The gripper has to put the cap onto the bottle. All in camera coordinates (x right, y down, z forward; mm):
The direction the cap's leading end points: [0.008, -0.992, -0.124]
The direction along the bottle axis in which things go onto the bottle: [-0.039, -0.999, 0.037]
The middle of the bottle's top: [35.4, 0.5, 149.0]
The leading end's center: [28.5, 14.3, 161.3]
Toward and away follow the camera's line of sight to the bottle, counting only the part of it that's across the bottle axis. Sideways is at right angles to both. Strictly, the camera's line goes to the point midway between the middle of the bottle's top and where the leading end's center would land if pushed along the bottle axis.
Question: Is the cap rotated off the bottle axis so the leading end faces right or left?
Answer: Right
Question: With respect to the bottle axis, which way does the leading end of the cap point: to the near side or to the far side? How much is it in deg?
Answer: Near side, 9°
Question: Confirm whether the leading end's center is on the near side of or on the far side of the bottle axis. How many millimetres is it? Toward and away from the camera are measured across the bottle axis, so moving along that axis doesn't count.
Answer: Far side, 11.0 mm
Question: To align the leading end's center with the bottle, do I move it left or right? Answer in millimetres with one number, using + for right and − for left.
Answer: 9.9
